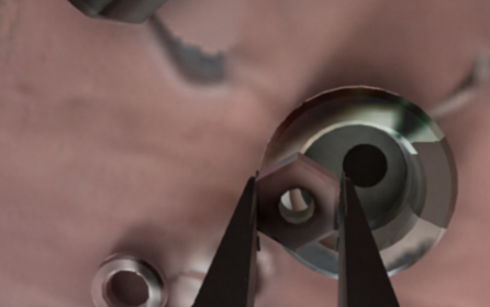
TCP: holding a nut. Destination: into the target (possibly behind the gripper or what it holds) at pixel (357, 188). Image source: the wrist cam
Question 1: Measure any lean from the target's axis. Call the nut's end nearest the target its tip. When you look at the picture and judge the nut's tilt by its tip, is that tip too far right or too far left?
The tip is too far left.
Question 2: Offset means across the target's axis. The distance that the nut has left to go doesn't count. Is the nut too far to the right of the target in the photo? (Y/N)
N
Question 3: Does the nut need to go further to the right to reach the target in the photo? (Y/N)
Y
